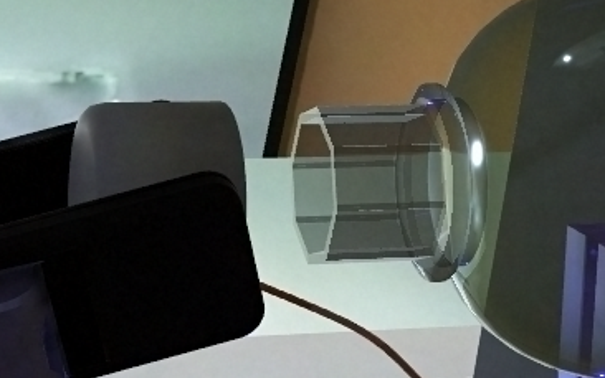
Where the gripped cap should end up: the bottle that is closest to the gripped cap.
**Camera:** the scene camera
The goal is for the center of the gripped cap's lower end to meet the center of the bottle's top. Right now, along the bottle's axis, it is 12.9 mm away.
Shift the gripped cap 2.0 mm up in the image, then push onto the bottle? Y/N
Yes. It's already straight, so go ahead.

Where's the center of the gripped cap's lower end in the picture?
(222, 203)

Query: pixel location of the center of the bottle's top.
(312, 186)

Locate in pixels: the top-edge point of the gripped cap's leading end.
(221, 101)

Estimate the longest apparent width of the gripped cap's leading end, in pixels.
204 px

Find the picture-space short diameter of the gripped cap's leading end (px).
48 px

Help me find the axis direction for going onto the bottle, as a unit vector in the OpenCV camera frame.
[0.96, -0.03, 0.29]

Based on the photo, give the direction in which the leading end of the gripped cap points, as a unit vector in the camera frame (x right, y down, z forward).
[0.96, -0.01, 0.28]

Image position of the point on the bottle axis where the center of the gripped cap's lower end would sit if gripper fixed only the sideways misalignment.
(221, 188)

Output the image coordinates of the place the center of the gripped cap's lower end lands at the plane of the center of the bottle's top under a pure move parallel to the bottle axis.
(312, 200)
